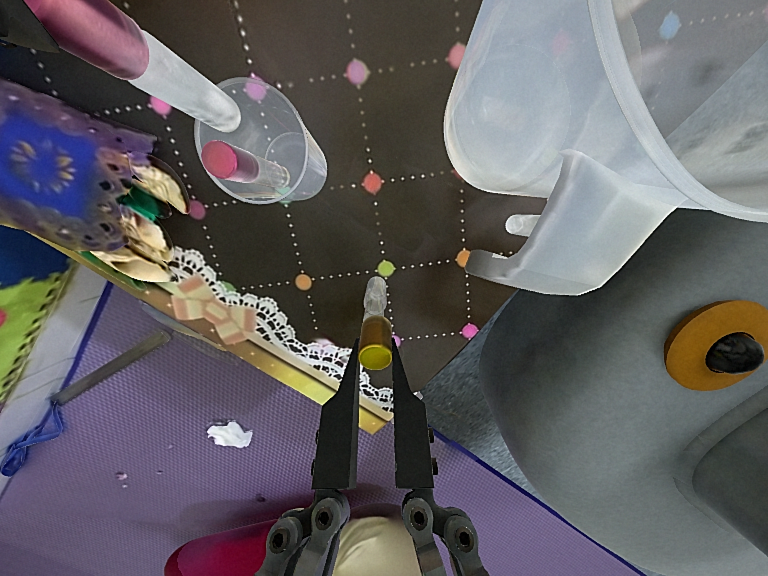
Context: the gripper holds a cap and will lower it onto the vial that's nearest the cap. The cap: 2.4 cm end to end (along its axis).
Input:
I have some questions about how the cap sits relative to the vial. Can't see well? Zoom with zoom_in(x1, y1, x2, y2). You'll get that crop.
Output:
zoom_in(330, 290, 430, 390)
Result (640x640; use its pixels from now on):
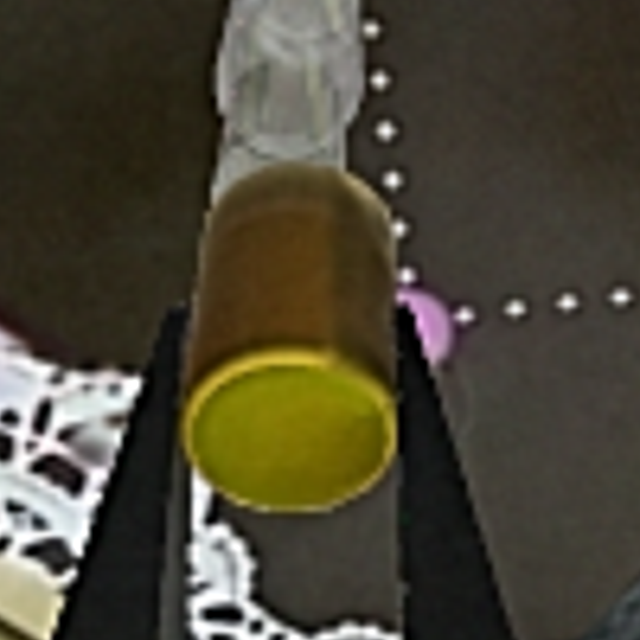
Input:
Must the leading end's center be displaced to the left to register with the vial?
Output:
Yes
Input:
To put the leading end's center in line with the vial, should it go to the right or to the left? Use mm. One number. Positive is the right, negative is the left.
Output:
-2
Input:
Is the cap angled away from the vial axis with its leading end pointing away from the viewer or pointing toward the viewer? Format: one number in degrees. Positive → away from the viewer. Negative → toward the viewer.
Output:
-12
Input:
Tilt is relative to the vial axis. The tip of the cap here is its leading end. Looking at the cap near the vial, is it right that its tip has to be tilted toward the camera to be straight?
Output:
No
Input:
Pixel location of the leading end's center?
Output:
(298, 240)
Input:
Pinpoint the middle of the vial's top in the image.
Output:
(279, 194)
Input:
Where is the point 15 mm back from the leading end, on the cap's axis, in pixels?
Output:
(293, 358)
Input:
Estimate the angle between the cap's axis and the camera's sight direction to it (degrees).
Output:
38
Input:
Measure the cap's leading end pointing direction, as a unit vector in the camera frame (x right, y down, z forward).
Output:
[0.00, -0.49, 0.87]
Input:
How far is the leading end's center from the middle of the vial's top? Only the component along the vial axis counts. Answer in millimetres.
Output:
10 mm
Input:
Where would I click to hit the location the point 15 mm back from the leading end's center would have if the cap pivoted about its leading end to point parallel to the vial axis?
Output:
(295, 326)
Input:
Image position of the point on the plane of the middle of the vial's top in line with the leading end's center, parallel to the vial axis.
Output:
(301, 190)
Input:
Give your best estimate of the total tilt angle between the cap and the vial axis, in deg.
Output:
12
